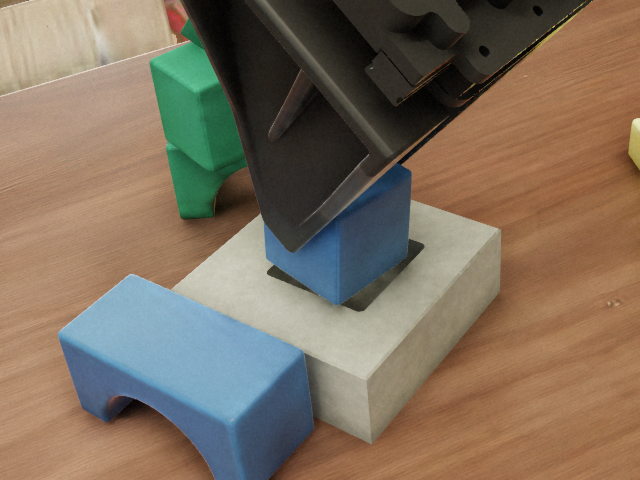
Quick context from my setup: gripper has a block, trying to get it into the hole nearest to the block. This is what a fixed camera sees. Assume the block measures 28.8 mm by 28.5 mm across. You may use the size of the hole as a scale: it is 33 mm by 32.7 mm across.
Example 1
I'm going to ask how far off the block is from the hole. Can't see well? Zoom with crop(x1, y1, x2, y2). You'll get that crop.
crop(210, 70, 500, 360)
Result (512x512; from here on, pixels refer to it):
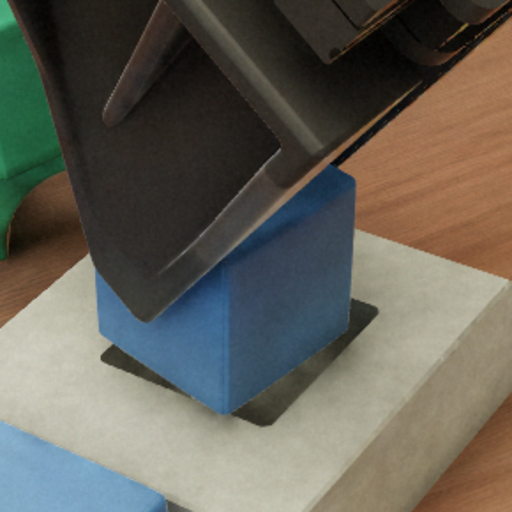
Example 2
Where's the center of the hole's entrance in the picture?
(240, 334)
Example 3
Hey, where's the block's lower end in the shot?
(223, 332)
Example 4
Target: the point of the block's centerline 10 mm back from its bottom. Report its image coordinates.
(223, 282)
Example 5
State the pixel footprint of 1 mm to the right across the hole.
6.3
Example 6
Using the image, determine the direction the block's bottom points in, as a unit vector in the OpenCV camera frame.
[0.01, 0.77, 0.64]
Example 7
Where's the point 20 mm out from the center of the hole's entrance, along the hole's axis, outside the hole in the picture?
(230, 232)
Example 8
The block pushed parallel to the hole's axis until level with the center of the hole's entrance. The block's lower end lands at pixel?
(224, 347)
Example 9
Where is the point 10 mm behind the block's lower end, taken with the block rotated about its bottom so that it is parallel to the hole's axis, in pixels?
(218, 281)
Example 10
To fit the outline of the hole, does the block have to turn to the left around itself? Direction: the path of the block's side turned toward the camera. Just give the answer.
No
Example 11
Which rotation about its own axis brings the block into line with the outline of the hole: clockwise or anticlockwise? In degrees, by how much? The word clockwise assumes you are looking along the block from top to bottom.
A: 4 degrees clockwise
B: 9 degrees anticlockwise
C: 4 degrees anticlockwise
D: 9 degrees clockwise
B
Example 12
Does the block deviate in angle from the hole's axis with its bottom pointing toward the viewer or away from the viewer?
Away
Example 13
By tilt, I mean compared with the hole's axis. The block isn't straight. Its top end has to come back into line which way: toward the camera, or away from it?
away
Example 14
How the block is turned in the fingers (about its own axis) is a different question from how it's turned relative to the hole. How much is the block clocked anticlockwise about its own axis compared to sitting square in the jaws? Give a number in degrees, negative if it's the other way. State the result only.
-6
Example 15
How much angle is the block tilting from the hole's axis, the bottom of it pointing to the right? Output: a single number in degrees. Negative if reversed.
-5
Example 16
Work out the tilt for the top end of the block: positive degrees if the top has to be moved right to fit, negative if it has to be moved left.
-5°
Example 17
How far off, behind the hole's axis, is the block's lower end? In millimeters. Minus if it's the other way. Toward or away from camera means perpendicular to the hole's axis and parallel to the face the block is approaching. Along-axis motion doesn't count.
-2.9
